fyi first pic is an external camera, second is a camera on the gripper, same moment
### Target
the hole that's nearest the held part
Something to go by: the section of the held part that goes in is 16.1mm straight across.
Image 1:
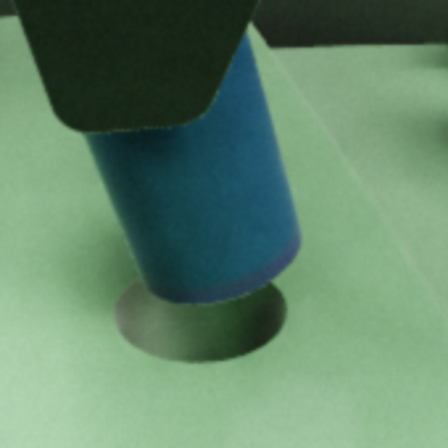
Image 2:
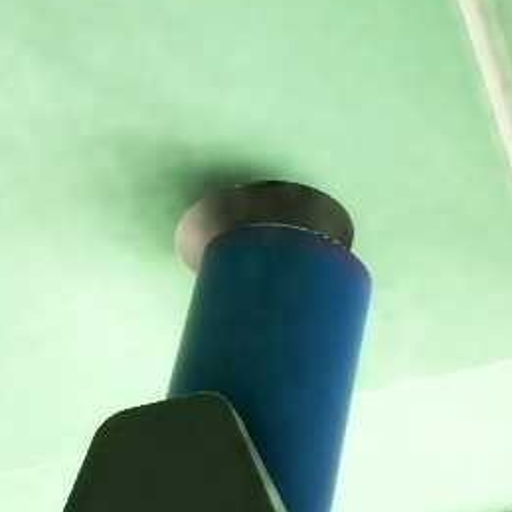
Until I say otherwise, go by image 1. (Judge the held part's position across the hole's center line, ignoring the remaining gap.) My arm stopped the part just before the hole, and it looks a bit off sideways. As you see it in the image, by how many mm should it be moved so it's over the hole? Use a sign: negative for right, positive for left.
+2.2 mm
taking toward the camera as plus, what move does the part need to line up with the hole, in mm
+1.4 mm
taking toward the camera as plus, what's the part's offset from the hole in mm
-1.4 mm
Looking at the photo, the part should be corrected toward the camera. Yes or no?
Yes
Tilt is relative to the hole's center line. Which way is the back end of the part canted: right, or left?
It's canted left.
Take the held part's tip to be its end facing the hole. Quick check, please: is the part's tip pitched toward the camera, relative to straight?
No
